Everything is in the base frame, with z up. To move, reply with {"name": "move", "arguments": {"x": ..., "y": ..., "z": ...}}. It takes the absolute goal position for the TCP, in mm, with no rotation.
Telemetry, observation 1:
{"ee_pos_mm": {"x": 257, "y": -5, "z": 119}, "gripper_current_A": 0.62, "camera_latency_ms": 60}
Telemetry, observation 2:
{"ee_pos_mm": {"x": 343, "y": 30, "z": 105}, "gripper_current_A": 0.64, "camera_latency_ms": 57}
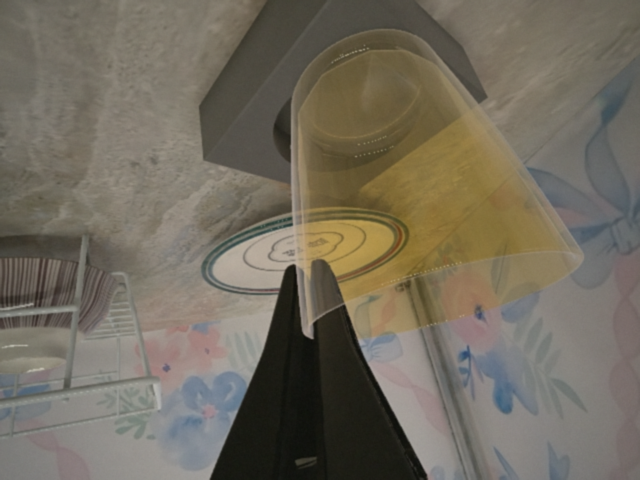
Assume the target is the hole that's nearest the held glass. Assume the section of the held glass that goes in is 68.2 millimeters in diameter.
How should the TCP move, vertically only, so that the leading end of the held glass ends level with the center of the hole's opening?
{"name": "move", "arguments": {"x": 343, "y": 30, "z": 104}}

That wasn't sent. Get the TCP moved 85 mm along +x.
{"name": "move", "arguments": {"x": 428, "y": 30, "z": 105}}

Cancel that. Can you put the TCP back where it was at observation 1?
{"name": "move", "arguments": {"x": 257, "y": -5, "z": 119}}
